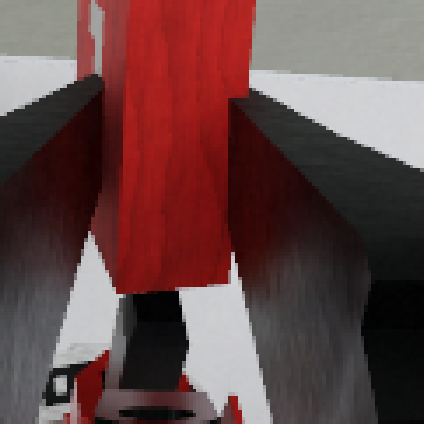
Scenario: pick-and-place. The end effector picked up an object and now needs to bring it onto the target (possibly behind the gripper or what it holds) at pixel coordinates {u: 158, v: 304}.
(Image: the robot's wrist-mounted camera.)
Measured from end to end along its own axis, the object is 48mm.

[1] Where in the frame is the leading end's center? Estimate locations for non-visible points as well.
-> (144, 234)
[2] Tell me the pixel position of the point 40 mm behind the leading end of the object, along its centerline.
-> (156, 16)
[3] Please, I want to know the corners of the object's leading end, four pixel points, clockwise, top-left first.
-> (72, 191), (165, 186), (230, 285), (116, 295)
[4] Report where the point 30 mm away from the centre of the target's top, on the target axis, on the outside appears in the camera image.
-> (185, 182)
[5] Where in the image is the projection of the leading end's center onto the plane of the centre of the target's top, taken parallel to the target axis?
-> (135, 279)
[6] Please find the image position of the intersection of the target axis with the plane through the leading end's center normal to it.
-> (168, 259)
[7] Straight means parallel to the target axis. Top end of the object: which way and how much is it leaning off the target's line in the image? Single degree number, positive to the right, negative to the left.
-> -7°
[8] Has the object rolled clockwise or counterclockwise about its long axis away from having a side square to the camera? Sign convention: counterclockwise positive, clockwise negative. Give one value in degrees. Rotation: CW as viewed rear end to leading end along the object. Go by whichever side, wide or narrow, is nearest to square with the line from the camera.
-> 15
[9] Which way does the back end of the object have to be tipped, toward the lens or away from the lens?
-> Toward the lens
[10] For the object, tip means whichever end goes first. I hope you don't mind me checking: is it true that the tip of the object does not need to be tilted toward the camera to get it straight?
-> Yes
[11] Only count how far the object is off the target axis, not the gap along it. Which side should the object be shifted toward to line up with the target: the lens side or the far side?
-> the lens side
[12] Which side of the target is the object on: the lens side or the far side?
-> the far side
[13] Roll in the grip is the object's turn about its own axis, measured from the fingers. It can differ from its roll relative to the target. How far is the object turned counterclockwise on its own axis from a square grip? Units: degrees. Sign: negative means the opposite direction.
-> 15
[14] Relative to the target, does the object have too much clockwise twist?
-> No.
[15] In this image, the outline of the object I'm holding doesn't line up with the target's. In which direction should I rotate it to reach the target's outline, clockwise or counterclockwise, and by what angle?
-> Clockwise, 10°.
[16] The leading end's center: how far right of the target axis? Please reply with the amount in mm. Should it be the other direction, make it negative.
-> -5.1
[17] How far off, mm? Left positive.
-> 5.1 mm
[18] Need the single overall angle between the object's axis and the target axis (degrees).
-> 18 degrees
